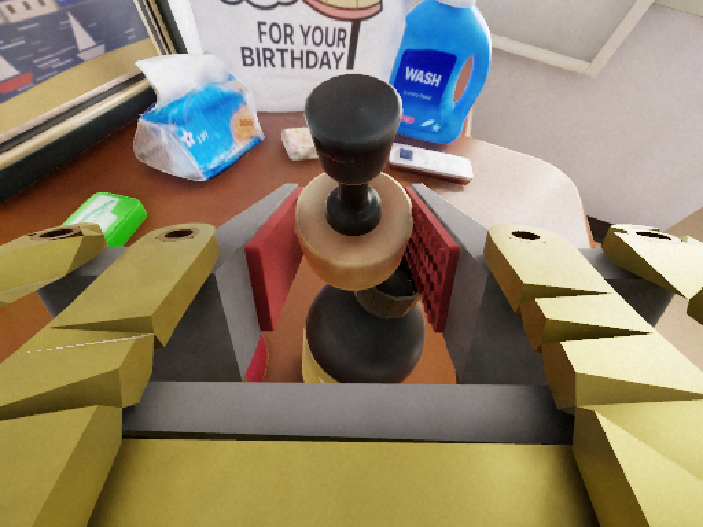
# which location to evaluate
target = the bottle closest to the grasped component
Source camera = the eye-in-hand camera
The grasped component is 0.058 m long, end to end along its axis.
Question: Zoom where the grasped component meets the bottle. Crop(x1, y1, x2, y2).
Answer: crop(90, 0, 500, 410)
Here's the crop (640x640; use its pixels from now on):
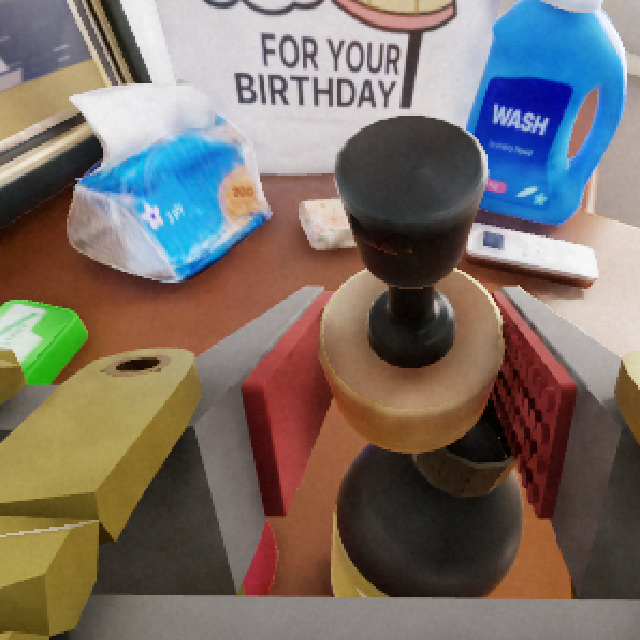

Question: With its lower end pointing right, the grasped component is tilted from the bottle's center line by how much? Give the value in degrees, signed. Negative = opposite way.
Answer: +5

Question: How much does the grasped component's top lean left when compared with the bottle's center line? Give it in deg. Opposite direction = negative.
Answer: +5

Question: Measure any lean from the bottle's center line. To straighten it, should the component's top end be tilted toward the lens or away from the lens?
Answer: Away from the lens, 14 degrees.

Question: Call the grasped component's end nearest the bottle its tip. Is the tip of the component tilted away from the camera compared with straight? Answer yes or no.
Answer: yes

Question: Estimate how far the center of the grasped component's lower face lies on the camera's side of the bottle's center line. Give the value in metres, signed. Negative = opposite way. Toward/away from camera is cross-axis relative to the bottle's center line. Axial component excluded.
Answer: +0.0086

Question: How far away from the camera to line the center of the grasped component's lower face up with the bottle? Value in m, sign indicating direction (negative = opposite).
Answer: +0.0086
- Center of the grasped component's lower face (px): (411, 381)
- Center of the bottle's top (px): (477, 417)
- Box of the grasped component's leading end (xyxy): [334, 317, 488, 455]
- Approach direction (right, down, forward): [-0.16, 0.57, 0.81]
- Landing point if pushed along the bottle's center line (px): (402, 416)
